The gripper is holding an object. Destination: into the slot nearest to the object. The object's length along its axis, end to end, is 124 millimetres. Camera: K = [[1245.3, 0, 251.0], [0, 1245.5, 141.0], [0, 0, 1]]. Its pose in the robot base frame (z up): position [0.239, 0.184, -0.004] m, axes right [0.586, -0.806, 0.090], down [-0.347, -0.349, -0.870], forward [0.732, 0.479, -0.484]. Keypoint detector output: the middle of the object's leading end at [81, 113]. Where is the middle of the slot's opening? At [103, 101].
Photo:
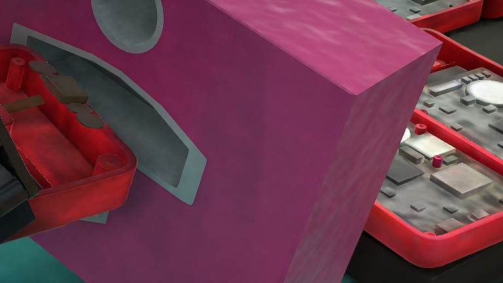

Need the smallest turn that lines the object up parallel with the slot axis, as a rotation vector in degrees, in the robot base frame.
[0, -5, 12]
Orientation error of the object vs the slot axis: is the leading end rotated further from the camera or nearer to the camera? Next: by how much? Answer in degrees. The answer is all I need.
Nearer, 7 degrees
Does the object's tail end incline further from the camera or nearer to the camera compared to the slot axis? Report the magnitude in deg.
Further, 7 degrees
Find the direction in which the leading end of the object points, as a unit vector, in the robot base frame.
[0.97, -0.21, -0.08]
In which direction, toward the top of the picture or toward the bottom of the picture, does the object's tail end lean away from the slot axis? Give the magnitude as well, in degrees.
Up, 11 degrees
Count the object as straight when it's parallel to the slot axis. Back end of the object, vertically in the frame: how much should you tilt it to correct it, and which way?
11°, down
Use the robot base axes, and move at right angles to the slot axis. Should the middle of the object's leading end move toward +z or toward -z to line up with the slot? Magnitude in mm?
+z, 0.4 mm
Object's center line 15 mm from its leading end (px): [36, 122]
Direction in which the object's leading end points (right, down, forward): [0.73, -0.19, 0.65]
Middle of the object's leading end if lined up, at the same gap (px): [82, 112]
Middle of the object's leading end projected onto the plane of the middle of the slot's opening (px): [102, 102]
